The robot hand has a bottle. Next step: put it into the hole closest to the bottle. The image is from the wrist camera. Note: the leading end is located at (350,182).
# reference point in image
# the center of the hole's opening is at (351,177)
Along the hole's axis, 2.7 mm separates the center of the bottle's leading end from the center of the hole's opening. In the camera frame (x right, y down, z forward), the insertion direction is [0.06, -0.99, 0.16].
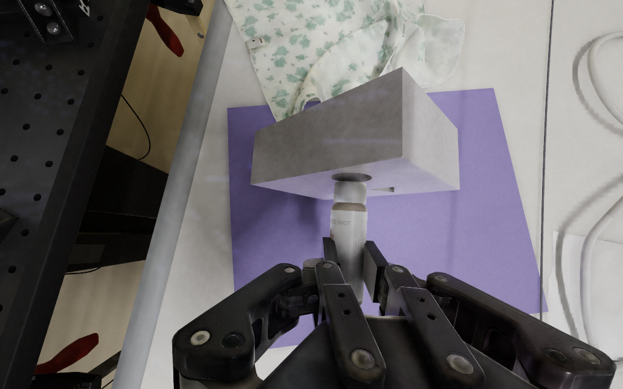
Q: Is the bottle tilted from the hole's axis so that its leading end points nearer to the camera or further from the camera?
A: nearer
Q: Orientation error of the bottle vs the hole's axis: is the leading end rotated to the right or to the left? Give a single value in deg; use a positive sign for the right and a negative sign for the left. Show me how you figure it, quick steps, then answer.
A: Leading end at (350,182)
50 mm back along its center line: (346,258)
If it were straight, that would be at (347,259)
The difference has a component of 1.2 px to the left
At about 1.57 px/mm, that's 1.2 / 1.57 = 0.8 mm
Its rear end leans asin(0.8 / 50) = 1° that way, so its leading end points to the right
Final answer: 1
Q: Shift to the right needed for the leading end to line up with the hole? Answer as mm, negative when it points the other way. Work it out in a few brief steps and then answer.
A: Leading end at (350,182), hole at (351,177)
Gap along the axis ≈ 2.7 mm
Pushed straight in, it lands at (350,178)
Its miss has a component of 0.5 px to the left
Scale that way ≈ 1.53 px/mm
Offset = 0.5 / 1.53 = 0.3 mm
Final answer: 0.3
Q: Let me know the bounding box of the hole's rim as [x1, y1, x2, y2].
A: [330, 172, 372, 182]
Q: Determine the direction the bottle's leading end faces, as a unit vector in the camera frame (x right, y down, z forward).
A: [0.06, -1.00, 0.05]
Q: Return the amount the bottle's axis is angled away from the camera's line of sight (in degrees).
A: 84
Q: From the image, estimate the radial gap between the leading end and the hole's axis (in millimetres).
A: 2.7
